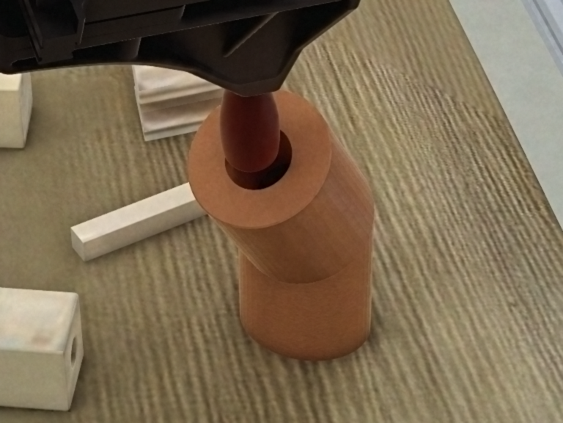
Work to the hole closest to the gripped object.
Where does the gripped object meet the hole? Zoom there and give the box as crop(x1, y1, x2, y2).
crop(160, 80, 340, 260)
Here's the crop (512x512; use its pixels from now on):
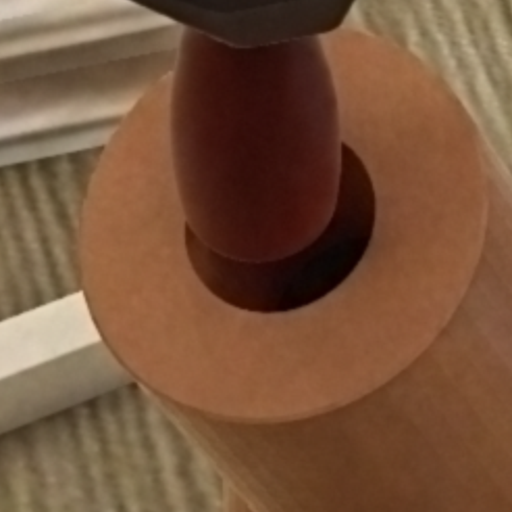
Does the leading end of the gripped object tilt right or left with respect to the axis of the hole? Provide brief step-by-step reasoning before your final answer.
Leading end at (258, 195)
20 mm back along its center line: (254, 106)
If it were straight, that would be at (203, 126)
The difference has a component of 48.6 px right
At about 8.76 px/mm, that's 48.6 / 8.76 = 5.5 mm
Its tail end leans asin(5.5 / 20) = 16° that way, so its leading end points left
Answer: Left
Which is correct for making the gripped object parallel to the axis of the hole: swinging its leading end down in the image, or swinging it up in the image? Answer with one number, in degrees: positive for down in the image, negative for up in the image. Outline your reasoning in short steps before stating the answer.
Leading end at (258, 195)
20 mm back along its center line: (254, 106)
If it were straight, that would be at (203, 126)
The difference has a component of 17.4 px up in the image
At about 8.38 px/mm, that's 17.4 / 8.38 = 2.1 mm
Its tail end leans asin(2.1 / 20) = 6° that way, so its leading end points down in the image
Answer: -6
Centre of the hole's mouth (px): (279, 219)
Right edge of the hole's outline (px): (375, 207)
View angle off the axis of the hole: 29°
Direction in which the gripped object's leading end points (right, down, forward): [0.01, 0.46, 0.89]
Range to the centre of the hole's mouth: 70.6 cm
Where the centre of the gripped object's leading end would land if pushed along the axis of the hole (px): (276, 218)
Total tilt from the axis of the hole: 17°
